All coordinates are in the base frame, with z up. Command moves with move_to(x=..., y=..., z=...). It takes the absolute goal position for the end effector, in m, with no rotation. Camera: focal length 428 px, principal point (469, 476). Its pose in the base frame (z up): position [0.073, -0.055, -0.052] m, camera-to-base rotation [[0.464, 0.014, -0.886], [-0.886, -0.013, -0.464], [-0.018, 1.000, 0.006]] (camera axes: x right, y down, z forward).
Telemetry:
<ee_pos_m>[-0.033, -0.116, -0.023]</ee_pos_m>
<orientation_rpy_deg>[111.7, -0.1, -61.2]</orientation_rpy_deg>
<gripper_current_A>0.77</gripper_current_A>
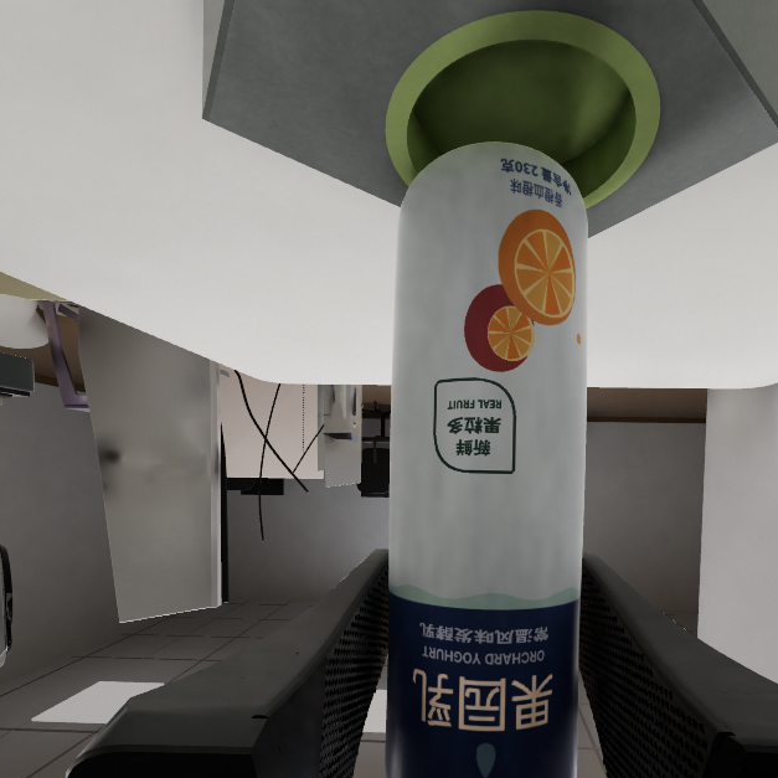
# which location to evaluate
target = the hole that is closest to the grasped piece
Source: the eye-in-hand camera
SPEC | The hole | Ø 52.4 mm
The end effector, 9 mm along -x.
move_to(x=-0.042, y=-0.116, z=-0.023)
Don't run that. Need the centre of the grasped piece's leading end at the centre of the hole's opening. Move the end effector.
move_to(x=-0.018, y=-0.114, z=-0.026)
